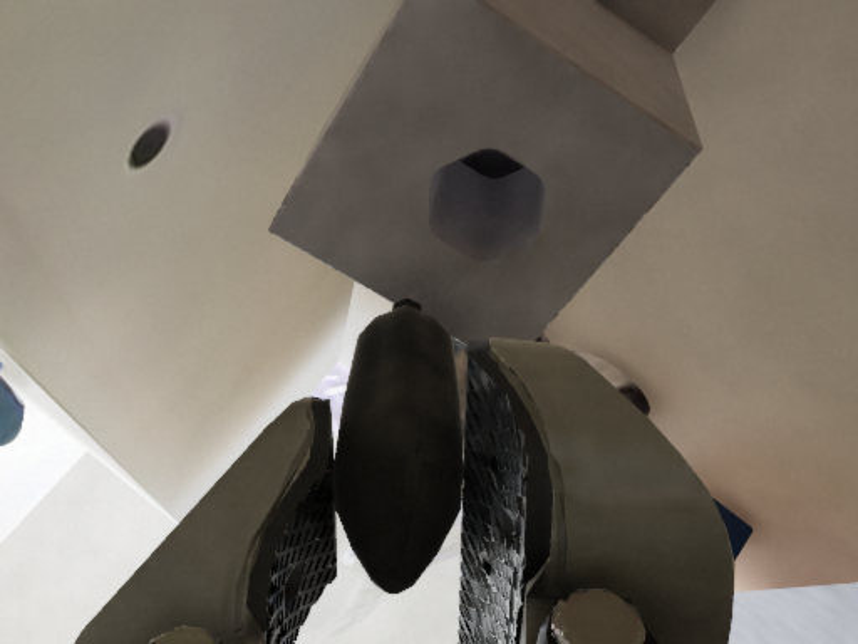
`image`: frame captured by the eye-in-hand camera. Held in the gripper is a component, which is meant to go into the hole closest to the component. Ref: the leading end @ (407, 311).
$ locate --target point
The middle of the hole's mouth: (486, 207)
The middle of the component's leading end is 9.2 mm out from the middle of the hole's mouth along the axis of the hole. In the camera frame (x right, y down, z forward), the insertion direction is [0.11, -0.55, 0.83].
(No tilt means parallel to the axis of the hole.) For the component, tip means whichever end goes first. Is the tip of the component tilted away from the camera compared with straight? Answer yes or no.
no

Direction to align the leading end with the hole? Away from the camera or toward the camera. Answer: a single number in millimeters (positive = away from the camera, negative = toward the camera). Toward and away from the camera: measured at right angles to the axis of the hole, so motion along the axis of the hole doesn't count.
-18

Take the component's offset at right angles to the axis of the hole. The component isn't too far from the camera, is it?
Yes, it is.

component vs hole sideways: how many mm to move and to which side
10 mm, right

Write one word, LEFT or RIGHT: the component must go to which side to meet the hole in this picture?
RIGHT

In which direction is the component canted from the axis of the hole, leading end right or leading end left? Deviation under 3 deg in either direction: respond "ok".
left

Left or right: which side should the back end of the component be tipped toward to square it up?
Left

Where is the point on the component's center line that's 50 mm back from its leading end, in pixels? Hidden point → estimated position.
(395, 542)

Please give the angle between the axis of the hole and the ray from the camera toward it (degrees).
27 deg

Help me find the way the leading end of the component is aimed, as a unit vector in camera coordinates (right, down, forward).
[0.01, -0.61, 0.79]

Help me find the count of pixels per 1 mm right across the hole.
5.9

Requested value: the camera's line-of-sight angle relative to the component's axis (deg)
37 deg

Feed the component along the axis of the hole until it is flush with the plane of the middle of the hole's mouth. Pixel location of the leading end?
(413, 283)
